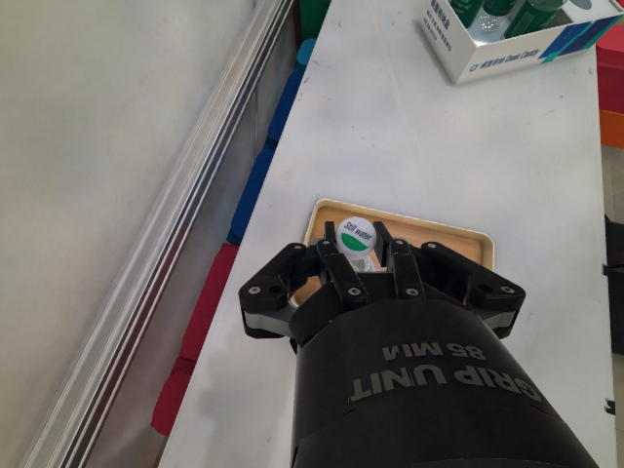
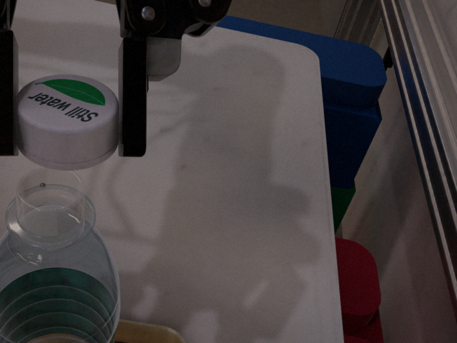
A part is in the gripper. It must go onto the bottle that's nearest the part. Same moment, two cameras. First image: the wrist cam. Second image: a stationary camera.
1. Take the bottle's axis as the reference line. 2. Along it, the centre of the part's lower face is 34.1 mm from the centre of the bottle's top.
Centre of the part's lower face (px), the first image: (353, 240)
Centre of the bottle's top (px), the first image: (356, 261)
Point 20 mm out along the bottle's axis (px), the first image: (359, 257)
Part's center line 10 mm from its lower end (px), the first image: (355, 237)
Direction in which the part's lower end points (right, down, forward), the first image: [0.02, 0.27, 0.96]
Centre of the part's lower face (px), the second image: (68, 138)
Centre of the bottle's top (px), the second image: (50, 187)
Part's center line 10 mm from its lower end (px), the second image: (68, 114)
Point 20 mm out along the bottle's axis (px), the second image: (50, 147)
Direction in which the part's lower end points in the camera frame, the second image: [-0.17, 0.74, 0.65]
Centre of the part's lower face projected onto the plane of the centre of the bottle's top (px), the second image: (67, 208)
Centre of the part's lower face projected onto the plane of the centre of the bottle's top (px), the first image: (349, 250)
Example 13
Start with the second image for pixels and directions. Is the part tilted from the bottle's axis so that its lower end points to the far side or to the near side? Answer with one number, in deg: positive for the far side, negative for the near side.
-2
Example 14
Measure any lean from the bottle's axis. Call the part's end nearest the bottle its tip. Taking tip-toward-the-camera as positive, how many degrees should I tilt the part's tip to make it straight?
-2 degrees
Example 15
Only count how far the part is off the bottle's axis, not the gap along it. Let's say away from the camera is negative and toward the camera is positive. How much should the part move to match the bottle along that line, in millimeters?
-11.1 mm
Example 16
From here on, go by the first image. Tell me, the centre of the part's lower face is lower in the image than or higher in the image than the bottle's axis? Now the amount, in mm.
11.0 mm higher
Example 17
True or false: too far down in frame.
False
